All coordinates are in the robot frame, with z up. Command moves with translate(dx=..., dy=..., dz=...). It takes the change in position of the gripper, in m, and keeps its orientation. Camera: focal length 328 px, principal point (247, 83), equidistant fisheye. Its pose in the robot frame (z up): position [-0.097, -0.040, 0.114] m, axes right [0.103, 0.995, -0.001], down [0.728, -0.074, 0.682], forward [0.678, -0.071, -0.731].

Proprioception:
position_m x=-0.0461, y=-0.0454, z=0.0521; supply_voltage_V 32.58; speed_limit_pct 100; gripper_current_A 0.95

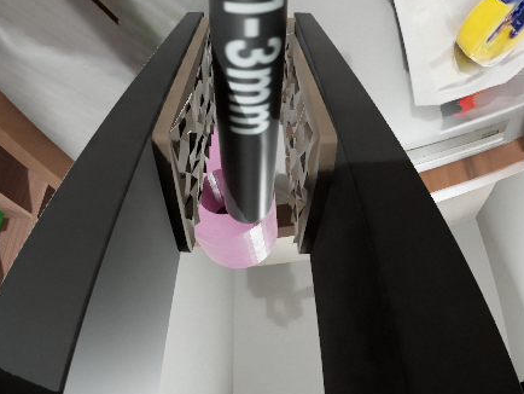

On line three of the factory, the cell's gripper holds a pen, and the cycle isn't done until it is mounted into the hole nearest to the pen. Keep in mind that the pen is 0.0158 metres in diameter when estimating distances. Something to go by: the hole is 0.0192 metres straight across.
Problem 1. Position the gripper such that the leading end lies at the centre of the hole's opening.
translate(dx=0.0020, dy=-0.0092, dz=-0.0077)
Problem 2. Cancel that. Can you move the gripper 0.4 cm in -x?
translate(dx=-0.0040, dy=0.0000, dz=0.0000)
